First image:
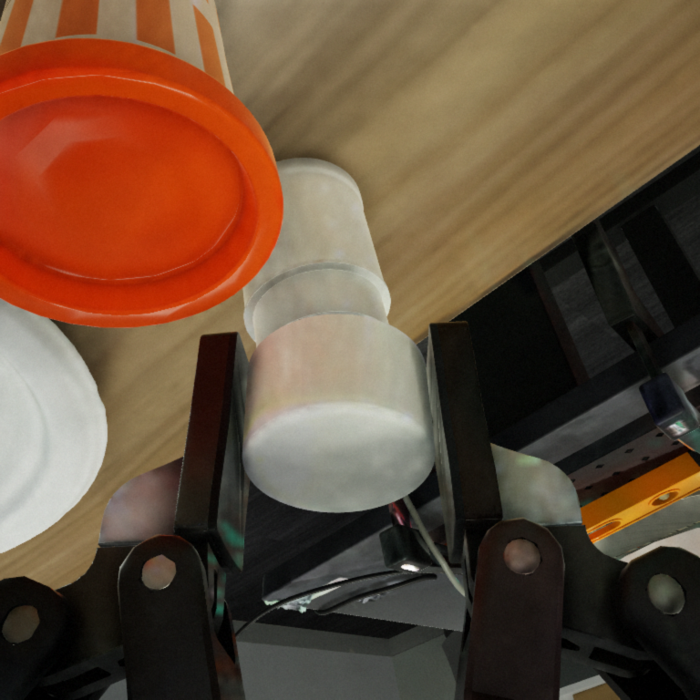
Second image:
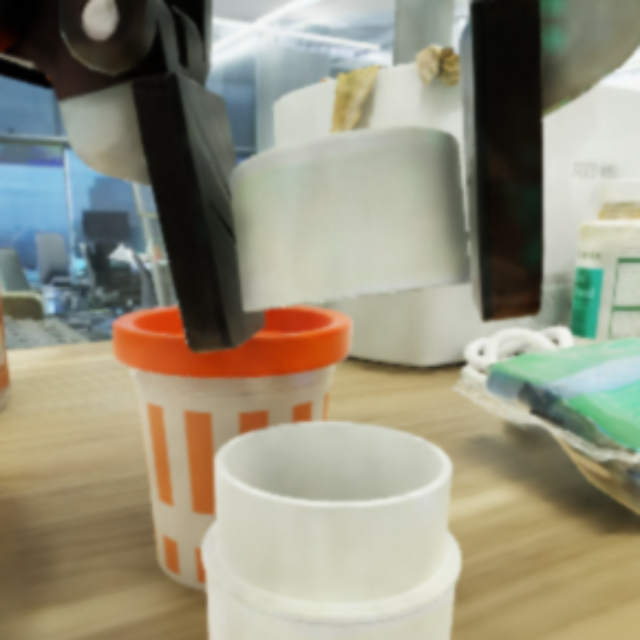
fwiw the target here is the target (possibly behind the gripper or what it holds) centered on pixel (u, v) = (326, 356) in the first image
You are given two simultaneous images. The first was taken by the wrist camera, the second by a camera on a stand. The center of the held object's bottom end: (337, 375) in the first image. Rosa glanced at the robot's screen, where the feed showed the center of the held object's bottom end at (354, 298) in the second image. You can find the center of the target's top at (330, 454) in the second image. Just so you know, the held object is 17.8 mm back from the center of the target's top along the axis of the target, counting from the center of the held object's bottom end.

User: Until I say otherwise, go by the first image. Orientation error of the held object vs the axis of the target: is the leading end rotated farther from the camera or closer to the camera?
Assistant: Farther
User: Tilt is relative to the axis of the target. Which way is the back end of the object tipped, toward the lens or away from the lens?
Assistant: Toward the lens
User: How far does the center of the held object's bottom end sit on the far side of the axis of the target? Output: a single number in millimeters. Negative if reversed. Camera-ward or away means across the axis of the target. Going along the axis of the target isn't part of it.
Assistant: -17.9
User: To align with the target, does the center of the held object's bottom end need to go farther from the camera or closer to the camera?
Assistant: Farther
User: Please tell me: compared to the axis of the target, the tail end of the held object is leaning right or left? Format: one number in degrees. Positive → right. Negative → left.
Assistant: -7
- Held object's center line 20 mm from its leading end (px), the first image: (338, 468)
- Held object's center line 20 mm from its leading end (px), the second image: (340, 157)
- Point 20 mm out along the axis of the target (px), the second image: (332, 296)
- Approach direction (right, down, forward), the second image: [0.01, 0.97, 0.25]
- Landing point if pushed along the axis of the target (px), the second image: (352, 415)
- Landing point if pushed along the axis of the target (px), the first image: (323, 302)
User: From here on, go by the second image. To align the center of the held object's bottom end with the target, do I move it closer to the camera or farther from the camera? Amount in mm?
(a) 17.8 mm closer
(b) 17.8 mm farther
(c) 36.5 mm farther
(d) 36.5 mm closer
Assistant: a
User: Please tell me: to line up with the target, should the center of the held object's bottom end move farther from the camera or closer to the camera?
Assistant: Closer
